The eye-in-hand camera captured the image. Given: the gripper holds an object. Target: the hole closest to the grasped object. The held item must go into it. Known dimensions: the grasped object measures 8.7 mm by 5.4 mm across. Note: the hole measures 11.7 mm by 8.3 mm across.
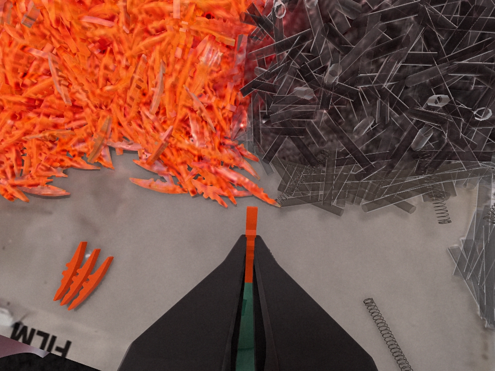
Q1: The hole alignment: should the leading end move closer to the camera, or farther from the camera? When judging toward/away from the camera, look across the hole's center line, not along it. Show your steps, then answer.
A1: Leading end at [248, 281], hole at [238, 305]
Gap along the axis ≈ 14.3 mm
Pushed straight in, it lands at [244, 301]
Its miss has a component of 5.8 px farther from the camera
Scale that way ≈ 1.38 px/mm
Offset = 5.8 / 1.38 = 4.2 mm
Answer: closer
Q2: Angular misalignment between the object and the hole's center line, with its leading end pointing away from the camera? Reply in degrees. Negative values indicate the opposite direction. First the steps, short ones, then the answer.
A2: If it were straight, the object would be seen about 50° from end-on
It's seen about 43° from end-on
Its back end leans 50 - 43 = 7° closer to the camera, so its leading end points farther from the camera
Answer: 7
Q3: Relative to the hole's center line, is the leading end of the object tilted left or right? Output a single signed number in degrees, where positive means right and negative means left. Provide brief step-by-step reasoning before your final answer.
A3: Leading end at [248, 281]
30 mm back along its center line: [250, 238]
If it were straight, that would be at [255, 235]
The difference has a component of 4.7 px left
At about 1.88 px/mm, that's 4.7 / 1.88 = 2.5 mm
Its back end leans asin(2.5 / 30) = 5° that way, so its leading end points right
Answer: 5
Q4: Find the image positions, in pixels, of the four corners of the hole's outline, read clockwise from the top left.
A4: [233, 296], [246, 299], [243, 316], [229, 312]
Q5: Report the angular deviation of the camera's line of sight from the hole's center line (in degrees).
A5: 45 degrees
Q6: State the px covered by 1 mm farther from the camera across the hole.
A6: 1.4
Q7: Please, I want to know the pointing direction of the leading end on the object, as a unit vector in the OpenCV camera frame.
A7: [-0.04, 0.93, 0.37]
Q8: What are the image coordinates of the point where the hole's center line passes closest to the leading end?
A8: [241, 285]
